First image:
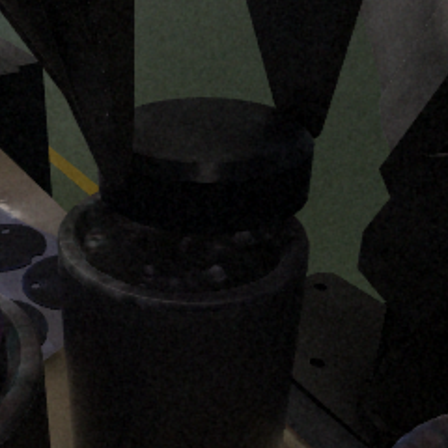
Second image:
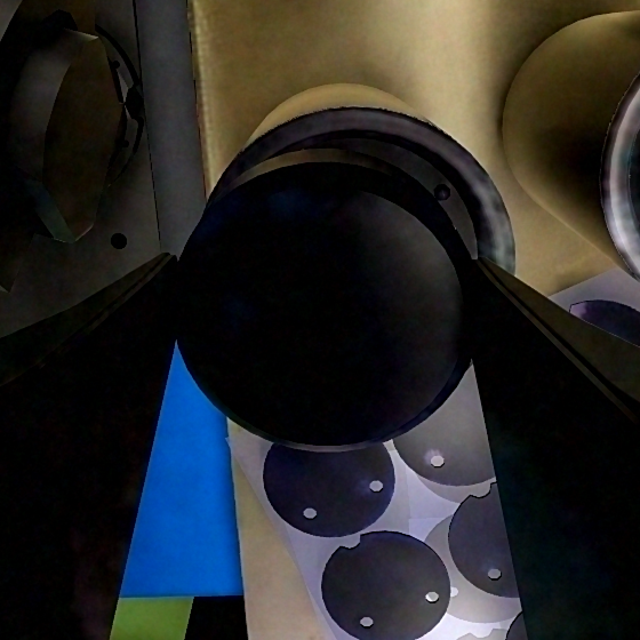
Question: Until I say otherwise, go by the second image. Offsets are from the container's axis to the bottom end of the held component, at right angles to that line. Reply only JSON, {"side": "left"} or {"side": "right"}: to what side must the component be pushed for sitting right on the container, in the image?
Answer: {"side": "right"}
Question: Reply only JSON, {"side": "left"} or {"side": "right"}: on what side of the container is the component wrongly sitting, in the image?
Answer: {"side": "left"}
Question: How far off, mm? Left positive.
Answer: 6.5 mm
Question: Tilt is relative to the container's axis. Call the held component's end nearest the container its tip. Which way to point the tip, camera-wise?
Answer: Away from the camera.
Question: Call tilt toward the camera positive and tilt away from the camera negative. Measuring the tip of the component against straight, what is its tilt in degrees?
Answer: +1.6°
